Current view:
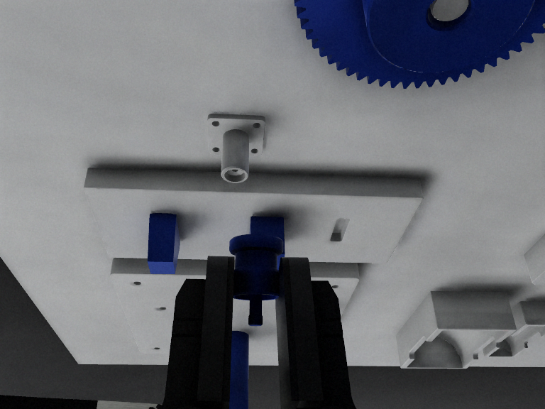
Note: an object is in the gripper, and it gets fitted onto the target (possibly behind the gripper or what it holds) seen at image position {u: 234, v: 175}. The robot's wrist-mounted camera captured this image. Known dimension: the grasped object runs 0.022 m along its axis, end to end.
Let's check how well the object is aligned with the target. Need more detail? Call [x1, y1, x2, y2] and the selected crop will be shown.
[120, 120, 370, 370]
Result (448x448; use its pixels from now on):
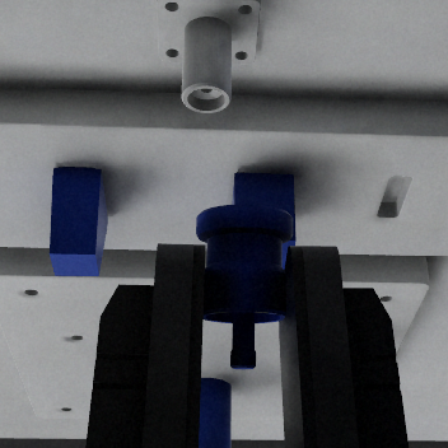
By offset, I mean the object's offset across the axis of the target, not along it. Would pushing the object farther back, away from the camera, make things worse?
No
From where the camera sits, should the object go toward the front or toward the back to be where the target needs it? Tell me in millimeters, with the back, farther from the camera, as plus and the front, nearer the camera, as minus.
+3.3 mm
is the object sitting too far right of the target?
yes
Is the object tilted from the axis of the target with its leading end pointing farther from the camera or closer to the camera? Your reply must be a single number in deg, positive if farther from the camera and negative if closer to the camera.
-15
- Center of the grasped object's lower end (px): [244, 215]
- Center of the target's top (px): [206, 99]
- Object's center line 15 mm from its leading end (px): [243, 316]
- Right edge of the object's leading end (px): [293, 216]
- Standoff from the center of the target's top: 24.0 mm
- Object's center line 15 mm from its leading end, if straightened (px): [244, 308]
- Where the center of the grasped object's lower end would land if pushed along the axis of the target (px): [244, 88]
